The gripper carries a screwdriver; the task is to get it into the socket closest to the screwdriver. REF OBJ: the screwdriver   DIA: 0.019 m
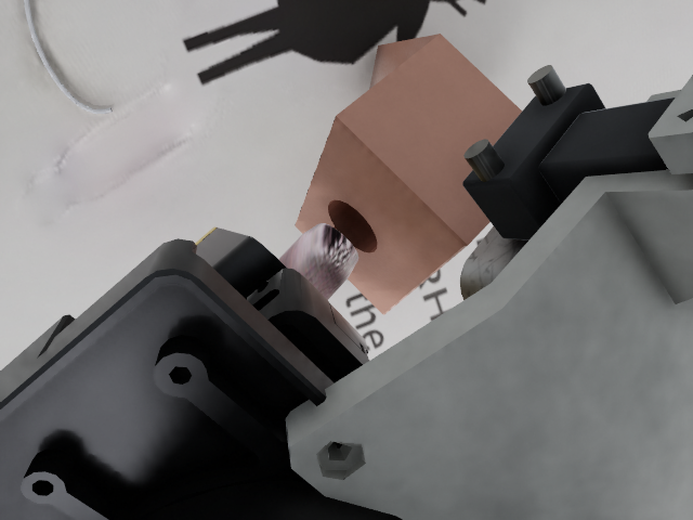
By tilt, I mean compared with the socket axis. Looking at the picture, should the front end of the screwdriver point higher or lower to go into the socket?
lower

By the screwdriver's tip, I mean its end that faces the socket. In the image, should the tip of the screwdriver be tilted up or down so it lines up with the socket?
down

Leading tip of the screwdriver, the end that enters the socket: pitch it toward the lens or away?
Away

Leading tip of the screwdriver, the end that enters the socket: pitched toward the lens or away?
Toward the lens
